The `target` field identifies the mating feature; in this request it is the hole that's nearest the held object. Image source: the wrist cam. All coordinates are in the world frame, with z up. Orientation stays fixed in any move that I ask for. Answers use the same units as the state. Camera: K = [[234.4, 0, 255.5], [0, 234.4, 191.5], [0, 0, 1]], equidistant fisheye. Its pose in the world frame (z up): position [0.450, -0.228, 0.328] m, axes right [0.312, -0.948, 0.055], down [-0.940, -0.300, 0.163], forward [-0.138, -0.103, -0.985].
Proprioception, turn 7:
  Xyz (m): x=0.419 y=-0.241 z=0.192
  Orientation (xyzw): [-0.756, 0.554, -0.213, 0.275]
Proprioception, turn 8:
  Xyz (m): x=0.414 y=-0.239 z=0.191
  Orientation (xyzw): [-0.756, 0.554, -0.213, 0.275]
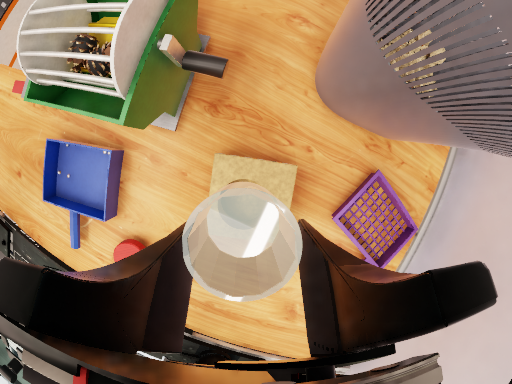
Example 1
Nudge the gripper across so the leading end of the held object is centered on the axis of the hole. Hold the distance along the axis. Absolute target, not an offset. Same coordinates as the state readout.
x=0.403 y=-0.243 z=0.191

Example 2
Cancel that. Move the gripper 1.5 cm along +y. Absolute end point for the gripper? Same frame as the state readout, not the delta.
x=0.414 y=-0.224 z=0.191

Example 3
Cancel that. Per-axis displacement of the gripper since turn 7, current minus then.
x=-0.005 y=0.002 z=-0.001

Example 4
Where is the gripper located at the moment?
x=0.414 y=-0.239 z=0.191
